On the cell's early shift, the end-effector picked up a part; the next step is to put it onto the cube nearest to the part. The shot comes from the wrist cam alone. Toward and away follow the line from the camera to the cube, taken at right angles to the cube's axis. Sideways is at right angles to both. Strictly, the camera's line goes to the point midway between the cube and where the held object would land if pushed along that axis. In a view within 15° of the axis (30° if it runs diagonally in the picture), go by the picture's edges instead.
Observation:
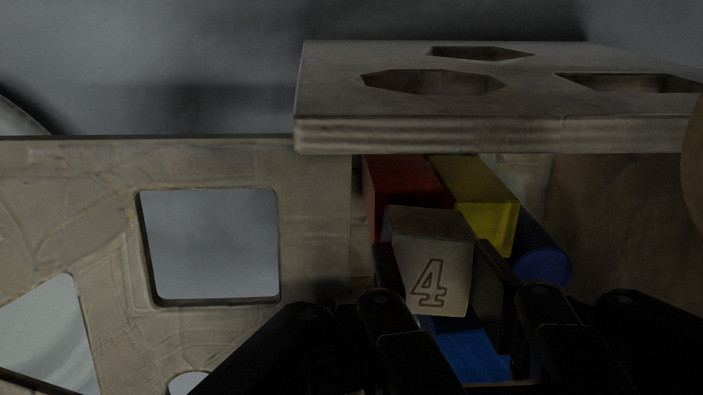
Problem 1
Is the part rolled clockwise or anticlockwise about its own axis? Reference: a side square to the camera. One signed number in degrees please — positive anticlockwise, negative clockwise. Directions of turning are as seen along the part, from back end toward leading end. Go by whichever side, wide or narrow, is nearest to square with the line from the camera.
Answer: -27
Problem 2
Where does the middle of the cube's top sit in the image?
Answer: (409, 222)
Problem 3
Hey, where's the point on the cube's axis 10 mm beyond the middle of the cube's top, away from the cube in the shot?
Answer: (413, 233)
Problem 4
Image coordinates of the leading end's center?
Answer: (417, 241)
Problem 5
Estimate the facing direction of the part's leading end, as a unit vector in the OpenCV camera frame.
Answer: [-0.04, -0.36, 0.93]
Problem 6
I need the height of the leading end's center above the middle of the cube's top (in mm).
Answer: 17 mm
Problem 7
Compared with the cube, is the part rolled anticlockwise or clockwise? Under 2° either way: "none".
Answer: clockwise
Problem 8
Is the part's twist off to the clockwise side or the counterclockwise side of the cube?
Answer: clockwise
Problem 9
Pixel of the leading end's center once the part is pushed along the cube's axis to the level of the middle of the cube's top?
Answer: (409, 222)
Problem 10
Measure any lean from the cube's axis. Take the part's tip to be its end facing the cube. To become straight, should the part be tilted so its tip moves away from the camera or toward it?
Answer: It should be tilted so its tip moves toward the camera.
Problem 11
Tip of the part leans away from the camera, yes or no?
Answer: Yes
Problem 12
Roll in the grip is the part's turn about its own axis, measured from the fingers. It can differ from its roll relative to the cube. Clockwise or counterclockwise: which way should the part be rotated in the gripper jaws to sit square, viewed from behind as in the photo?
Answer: Counterclockwise
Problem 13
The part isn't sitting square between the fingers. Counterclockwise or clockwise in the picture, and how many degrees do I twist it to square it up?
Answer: Counterclockwise, 8°
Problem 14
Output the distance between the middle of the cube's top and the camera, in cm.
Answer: 20.9 cm
